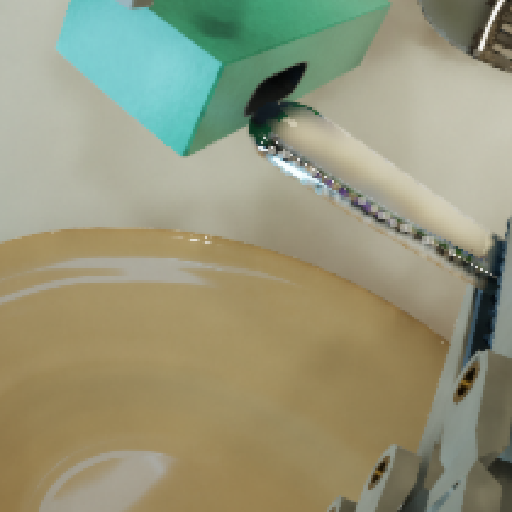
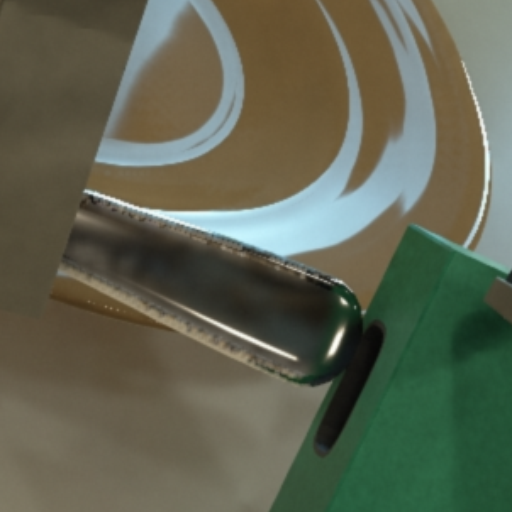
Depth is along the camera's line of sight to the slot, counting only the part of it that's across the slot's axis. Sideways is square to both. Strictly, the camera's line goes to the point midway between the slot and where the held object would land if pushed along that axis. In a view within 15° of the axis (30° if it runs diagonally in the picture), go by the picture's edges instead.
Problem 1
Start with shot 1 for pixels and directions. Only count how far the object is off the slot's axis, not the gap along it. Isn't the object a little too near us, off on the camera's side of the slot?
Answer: Yes
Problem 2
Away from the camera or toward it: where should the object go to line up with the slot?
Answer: Away from it
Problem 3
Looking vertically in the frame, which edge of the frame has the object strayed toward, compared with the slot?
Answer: The bottom edge
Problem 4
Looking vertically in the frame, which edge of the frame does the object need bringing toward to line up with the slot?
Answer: The top edge
